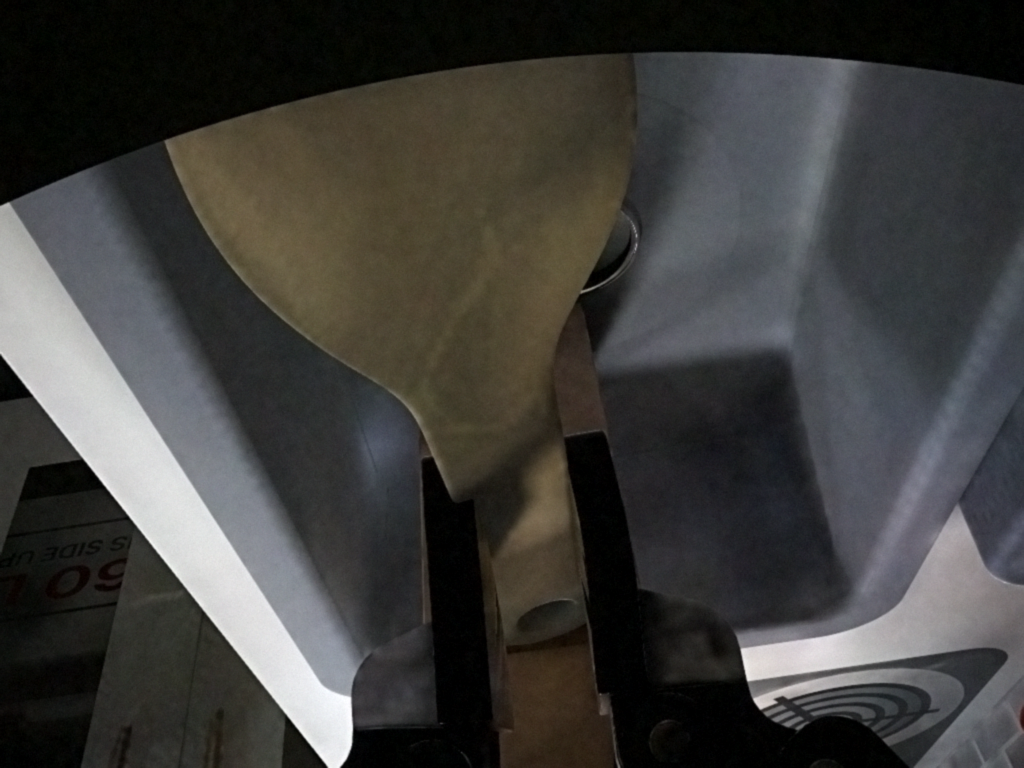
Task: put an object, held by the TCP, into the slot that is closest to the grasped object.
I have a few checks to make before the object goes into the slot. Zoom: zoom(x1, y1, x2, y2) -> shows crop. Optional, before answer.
zoom(280, 220, 780, 720)
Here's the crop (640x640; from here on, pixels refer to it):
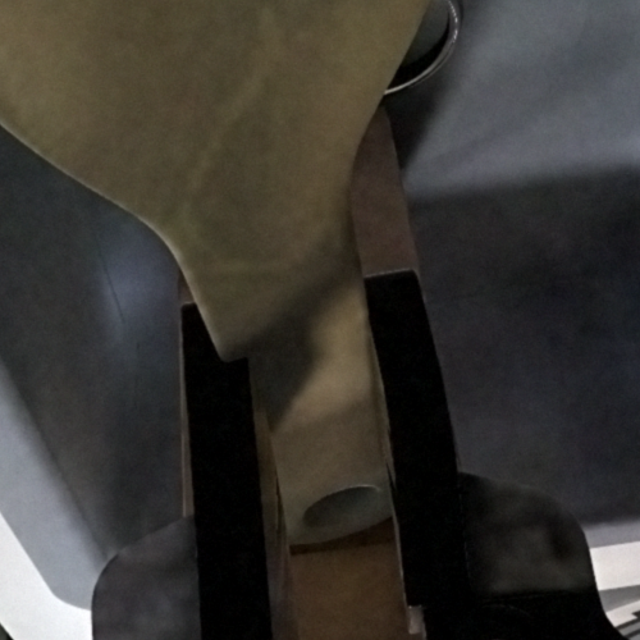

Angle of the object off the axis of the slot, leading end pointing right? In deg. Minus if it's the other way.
3

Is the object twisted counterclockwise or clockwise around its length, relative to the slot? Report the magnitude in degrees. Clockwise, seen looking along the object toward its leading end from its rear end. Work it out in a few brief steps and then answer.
Across its leading end, its midline runs from (308, 519) to (376, 496)
Matched to the slot, that would run from (307, 512) to (378, 502)
So it's rolled about 10° counterclockwise
Final answer: counterclockwise, 10°

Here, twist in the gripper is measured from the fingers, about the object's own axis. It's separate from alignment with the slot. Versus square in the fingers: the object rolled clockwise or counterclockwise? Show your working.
Across its leading end, its midline runs from (308, 519) to (376, 496)
Square in the fingers, that would run from (307, 513) to (378, 502)
So it's rolled about 10° counterclockwise
Final answer: counterclockwise

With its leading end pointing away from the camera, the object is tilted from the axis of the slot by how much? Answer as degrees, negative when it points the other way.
6
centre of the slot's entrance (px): (323, 520)
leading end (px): (342, 507)
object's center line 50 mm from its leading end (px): (309, 380)
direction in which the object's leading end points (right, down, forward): [0.12, 0.56, 0.82]
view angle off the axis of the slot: 25°
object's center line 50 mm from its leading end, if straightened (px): (321, 342)
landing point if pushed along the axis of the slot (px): (344, 517)
